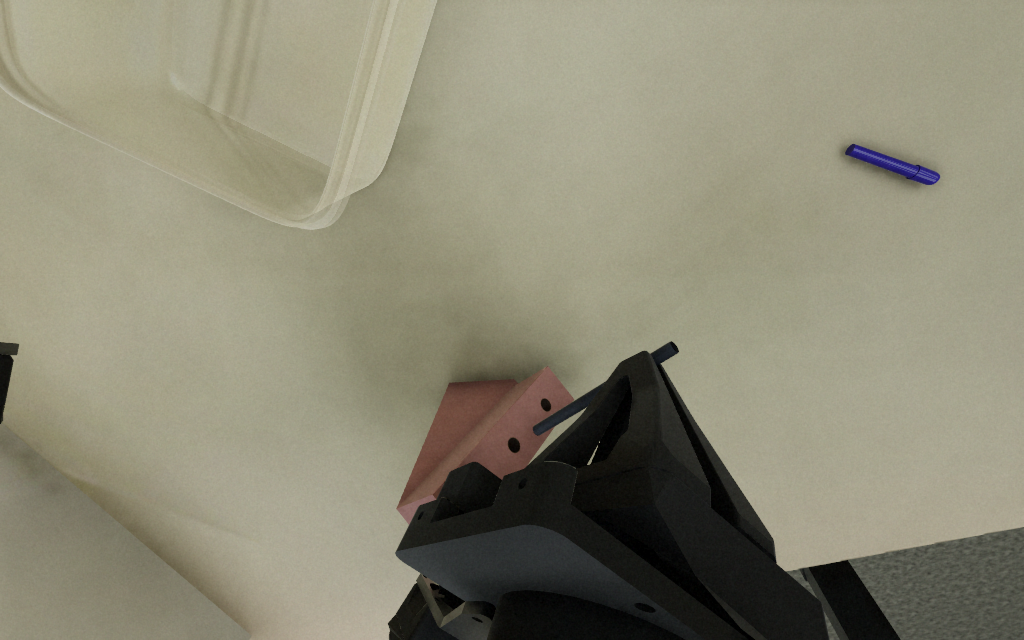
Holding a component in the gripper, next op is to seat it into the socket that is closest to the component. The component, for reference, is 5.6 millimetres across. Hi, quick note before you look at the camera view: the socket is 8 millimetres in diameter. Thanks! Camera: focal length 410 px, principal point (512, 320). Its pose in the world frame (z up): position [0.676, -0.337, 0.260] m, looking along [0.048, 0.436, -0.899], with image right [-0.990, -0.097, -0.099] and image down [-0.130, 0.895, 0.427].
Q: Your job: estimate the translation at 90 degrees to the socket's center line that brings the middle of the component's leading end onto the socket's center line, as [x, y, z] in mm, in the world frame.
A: [-3.6, 1.8, -1.7]

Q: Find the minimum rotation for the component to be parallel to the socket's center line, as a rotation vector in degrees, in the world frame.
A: [-8, 6, 1]

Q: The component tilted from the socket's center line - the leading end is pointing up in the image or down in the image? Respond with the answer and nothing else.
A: down

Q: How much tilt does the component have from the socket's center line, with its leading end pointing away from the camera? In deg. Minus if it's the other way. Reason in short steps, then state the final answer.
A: If it were straight, the component would be seen about 43° from end-on
It's seen about 52° from end-on
Its rear end leans 52 - 43 = 9° away from the camera, so its leading end points toward the camera
=> -9

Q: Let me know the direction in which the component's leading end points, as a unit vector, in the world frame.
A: [0.59, 0.79, -0.18]

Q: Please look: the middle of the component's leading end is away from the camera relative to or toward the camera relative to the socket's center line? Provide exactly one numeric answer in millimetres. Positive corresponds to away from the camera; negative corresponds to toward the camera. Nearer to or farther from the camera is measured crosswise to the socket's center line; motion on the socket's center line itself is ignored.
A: -3.9
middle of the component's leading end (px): (536, 430)
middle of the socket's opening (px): (514, 445)
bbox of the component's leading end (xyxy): [532, 425, 540, 436]
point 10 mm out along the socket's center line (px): (525, 440)
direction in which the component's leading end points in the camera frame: [-0.64, 0.55, 0.53]
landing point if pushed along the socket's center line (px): (507, 443)
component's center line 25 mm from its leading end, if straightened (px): (569, 415)
